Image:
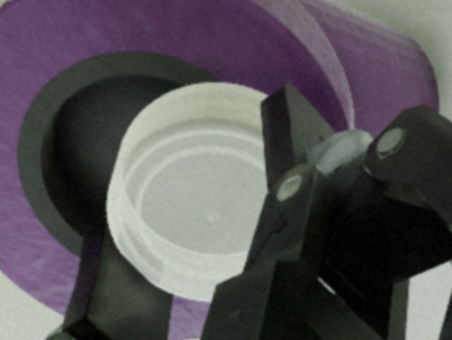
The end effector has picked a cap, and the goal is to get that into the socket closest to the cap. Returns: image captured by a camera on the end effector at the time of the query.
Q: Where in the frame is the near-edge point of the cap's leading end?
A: [249, 87]
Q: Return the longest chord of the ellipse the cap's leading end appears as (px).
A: 200
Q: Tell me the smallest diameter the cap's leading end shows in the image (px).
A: 174
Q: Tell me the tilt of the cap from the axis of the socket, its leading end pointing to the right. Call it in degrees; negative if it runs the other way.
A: -4
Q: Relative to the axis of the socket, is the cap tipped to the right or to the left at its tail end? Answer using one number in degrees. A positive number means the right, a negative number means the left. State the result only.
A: +4
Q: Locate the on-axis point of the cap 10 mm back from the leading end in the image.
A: [214, 197]
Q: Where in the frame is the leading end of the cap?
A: [217, 174]
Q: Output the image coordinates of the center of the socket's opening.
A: [143, 172]
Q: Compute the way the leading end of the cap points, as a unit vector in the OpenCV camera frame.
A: [0.05, -0.50, 0.86]
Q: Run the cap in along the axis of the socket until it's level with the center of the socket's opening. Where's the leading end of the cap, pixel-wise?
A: [220, 163]
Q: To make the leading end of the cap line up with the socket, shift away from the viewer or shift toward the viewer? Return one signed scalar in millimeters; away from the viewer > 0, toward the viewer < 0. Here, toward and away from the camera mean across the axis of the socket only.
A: +8.9
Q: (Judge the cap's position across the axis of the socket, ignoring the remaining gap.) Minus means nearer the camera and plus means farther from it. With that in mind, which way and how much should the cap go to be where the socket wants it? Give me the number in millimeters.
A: +8.9 mm
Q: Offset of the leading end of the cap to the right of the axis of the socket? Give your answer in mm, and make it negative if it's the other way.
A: +15.8
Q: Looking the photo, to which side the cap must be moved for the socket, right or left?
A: Left
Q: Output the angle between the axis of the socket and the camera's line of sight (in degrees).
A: 30
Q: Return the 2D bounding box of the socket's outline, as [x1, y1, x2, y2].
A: [40, 75, 246, 261]
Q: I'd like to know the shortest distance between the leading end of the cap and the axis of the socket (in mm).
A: 18.1
